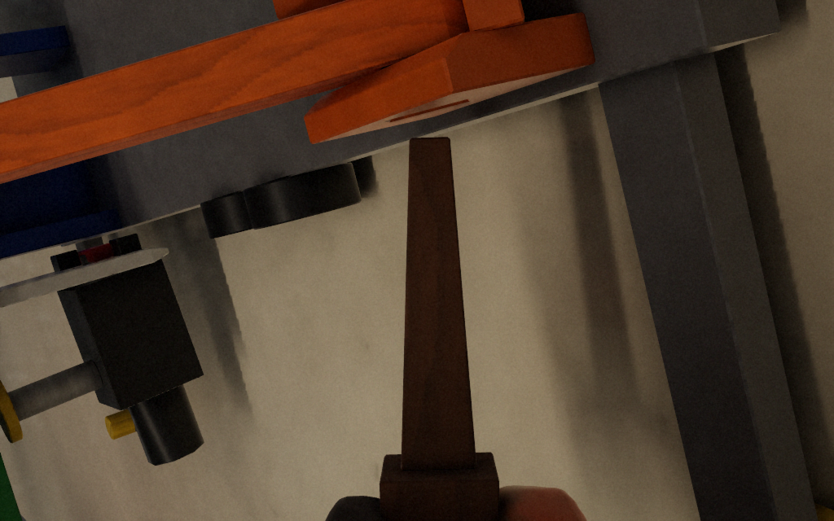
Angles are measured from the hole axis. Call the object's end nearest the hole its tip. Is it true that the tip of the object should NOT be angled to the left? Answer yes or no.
no

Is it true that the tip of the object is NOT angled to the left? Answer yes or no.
yes

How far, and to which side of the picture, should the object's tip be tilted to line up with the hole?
14° to the left
